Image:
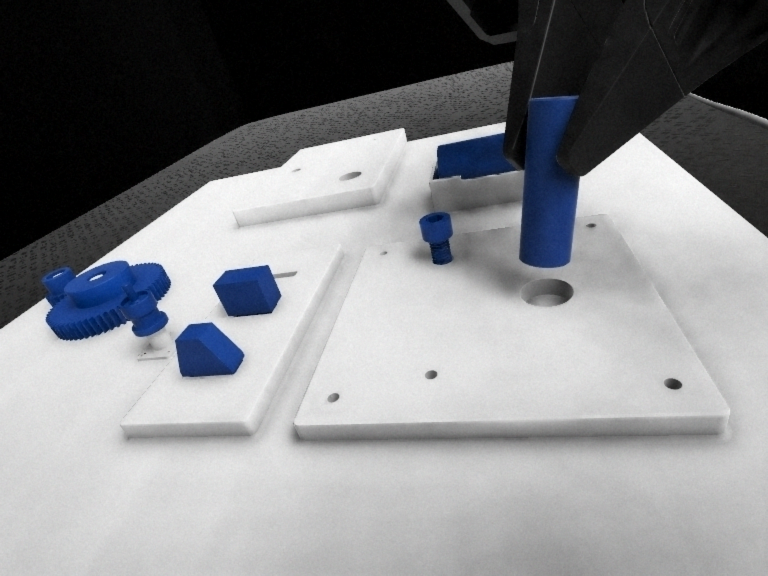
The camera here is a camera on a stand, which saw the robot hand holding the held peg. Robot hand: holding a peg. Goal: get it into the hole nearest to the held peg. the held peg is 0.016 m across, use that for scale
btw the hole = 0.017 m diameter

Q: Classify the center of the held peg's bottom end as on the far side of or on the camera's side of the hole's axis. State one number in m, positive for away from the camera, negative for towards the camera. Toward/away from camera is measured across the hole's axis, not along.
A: -0.001
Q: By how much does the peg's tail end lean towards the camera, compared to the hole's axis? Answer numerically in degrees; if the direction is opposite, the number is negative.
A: -10.0
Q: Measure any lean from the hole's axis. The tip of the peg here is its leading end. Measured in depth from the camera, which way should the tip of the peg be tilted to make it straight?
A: Away from the camera
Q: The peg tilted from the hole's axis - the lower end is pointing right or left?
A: Left
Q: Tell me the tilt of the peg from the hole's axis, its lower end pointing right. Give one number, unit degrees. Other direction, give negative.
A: -7.2
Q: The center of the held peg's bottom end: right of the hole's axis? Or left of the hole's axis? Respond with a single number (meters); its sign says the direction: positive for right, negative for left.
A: 0.000
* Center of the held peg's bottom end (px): (544, 259)
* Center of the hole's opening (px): (546, 291)
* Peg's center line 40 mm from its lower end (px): (555, 131)
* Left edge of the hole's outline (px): (519, 292)
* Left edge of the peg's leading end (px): (518, 258)
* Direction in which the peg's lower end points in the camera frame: [0.06, 0.91, 0.40]
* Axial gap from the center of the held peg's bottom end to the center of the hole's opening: 0.013 m
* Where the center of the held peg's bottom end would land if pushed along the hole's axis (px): (545, 292)
